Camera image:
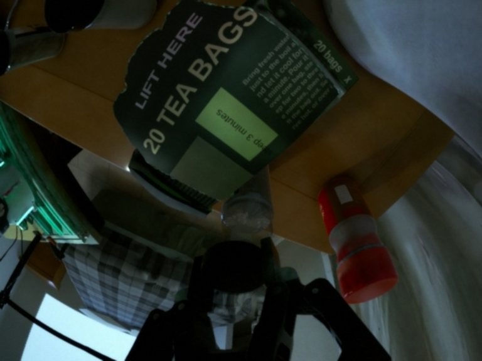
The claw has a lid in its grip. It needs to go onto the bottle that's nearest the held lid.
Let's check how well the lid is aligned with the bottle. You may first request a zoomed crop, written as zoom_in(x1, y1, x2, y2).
zoom_in(170, 160, 300, 290)
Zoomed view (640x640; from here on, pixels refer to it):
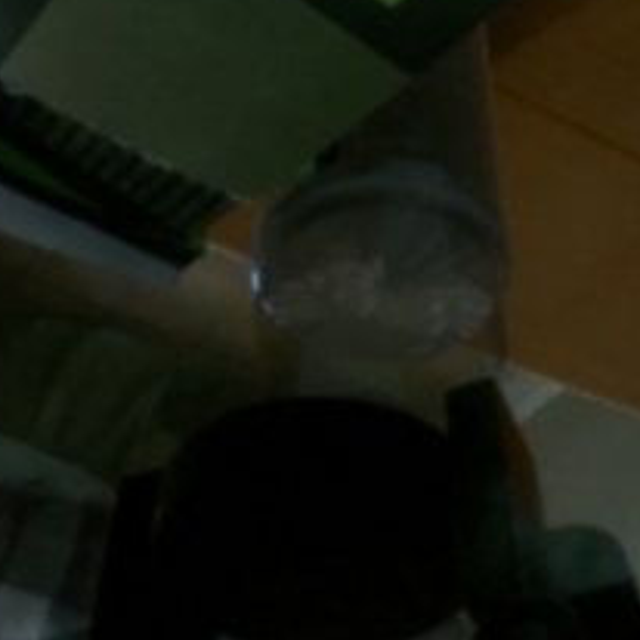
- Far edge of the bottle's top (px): (375, 364)
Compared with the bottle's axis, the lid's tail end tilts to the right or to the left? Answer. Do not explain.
Right
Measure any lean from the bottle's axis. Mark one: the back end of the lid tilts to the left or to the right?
right
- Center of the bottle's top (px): (381, 292)
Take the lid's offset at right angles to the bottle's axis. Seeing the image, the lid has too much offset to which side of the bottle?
The left
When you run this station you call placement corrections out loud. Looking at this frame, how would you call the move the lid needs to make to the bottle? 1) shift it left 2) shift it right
2
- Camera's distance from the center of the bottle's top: 16.6 cm
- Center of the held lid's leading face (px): (320, 506)
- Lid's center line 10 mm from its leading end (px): (319, 562)
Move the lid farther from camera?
No
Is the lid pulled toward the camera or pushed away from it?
pushed
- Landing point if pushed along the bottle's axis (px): (334, 314)
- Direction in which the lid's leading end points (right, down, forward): [0.00, -0.47, 0.88]
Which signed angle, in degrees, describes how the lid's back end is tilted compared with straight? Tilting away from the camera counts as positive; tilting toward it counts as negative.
-8°
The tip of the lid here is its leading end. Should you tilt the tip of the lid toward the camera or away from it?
toward
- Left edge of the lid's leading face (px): (161, 498)
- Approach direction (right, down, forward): [0.04, -0.59, 0.80]
